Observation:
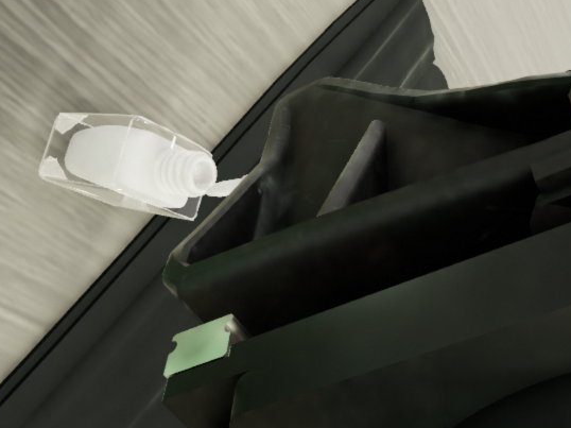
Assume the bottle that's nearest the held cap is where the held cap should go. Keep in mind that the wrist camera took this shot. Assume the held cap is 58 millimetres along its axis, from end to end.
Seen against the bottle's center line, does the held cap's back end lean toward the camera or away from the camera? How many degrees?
1 degree away

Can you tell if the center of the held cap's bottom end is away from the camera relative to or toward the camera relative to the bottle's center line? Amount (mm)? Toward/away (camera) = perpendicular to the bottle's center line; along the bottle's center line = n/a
2 mm toward

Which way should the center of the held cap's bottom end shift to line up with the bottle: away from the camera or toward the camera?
Away
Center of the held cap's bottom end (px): [208, 191]
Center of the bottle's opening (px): [203, 175]
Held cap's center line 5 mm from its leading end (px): [224, 188]
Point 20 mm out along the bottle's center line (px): [265, 182]
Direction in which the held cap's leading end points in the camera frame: [-0.84, 0.18, 0.52]
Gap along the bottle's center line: 4 mm
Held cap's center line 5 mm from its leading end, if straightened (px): [223, 193]
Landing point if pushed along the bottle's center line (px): [196, 190]
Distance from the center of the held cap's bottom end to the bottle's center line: 4 mm
